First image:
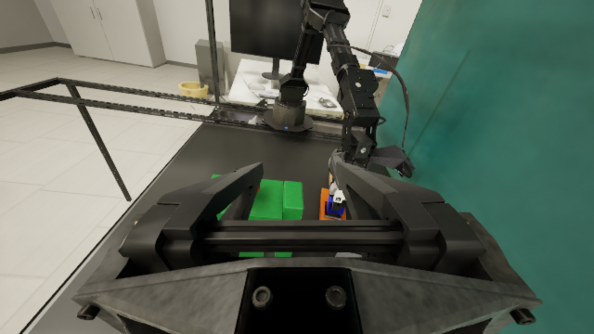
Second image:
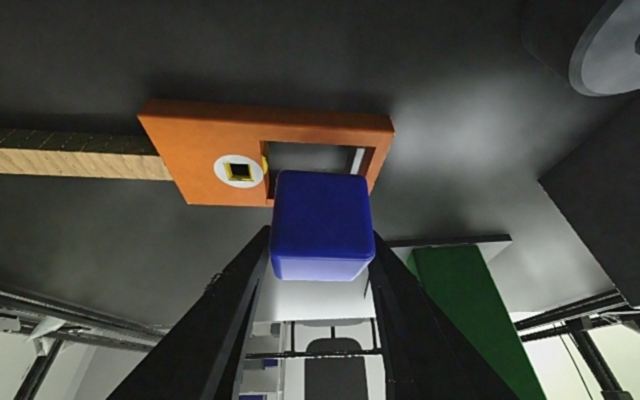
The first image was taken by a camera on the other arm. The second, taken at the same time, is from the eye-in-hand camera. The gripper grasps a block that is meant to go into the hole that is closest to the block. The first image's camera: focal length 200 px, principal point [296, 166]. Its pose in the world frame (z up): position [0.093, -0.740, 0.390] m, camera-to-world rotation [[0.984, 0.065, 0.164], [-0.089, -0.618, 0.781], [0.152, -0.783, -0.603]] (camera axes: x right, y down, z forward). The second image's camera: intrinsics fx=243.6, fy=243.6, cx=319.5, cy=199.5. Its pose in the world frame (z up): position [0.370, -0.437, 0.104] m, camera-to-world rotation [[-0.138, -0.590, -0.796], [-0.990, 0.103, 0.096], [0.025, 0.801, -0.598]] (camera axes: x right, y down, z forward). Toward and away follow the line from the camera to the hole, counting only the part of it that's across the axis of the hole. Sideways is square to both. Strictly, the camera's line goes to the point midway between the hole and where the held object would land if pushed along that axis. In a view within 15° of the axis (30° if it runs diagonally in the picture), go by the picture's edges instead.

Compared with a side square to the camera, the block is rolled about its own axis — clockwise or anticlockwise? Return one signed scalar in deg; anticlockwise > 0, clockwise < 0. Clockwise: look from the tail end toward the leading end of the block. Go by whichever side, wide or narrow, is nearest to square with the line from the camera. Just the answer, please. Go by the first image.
11
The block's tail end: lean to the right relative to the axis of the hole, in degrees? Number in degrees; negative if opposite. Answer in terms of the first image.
-5
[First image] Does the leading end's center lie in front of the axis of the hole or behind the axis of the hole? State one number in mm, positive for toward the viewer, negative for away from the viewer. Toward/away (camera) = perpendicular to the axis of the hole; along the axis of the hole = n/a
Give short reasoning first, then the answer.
The first image: leading end at [334, 208], hole at [333, 210]
The second image: leading end at [319, 192], hole at [314, 176]
Let g be the gap along the axis, d the offset away from the first image's camera, and s the offset to the right in the first image
s ≈ 0.9 mm
In the first image it looks 6.4 mm out along the axis: 0.7 g + 0.72 d = 6.4
In the second image it looks 8.4 mm out along the axis: 0.74 g - 0.25 d - 0.63 s = 8.4
Solving: g = 11.4 mm, d = -2.2 mm
Answer: 2.2
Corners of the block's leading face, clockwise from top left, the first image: [327, 201], [342, 203], [342, 215], [326, 213]
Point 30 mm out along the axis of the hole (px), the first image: [336, 202]
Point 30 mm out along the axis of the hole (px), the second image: [315, 223]
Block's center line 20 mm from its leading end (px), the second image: [319, 227]
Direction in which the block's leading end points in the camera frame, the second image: [0.00, -0.85, 0.52]
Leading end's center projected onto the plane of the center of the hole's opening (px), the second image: [318, 175]
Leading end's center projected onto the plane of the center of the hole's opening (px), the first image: [333, 211]
